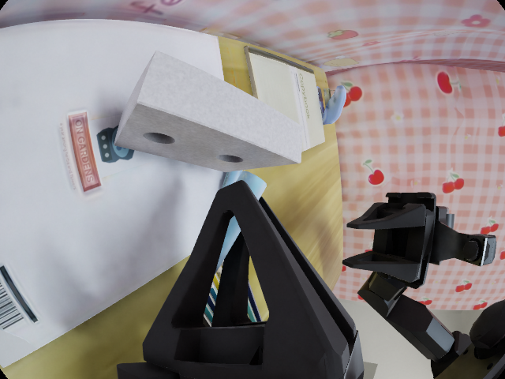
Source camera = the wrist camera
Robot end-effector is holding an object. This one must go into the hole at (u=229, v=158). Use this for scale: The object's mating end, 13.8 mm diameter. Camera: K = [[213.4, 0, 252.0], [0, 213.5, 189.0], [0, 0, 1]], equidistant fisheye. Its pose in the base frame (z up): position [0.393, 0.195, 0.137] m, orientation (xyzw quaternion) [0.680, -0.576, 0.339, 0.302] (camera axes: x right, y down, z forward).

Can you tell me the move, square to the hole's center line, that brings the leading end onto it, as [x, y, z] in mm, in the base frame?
[0.0, 1.9, -16.4]

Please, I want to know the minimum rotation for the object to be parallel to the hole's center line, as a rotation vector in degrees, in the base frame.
[0, 17, 17]

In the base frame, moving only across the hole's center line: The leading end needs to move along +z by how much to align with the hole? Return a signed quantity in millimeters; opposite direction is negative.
-16.4

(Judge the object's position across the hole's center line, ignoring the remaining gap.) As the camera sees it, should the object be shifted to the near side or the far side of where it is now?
the far side

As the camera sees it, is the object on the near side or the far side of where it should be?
the near side

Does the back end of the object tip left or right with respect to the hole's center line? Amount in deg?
24° left

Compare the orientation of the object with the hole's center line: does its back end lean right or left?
left

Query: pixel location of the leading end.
(254, 178)

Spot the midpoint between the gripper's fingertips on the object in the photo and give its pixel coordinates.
(241, 193)

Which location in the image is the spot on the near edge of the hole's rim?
(229, 155)

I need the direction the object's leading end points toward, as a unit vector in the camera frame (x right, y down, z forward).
[0.50, -0.85, 0.16]

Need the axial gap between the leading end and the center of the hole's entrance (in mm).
10.3

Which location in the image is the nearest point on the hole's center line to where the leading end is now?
(227, 177)

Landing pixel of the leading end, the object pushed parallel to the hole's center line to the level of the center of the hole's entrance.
(256, 157)
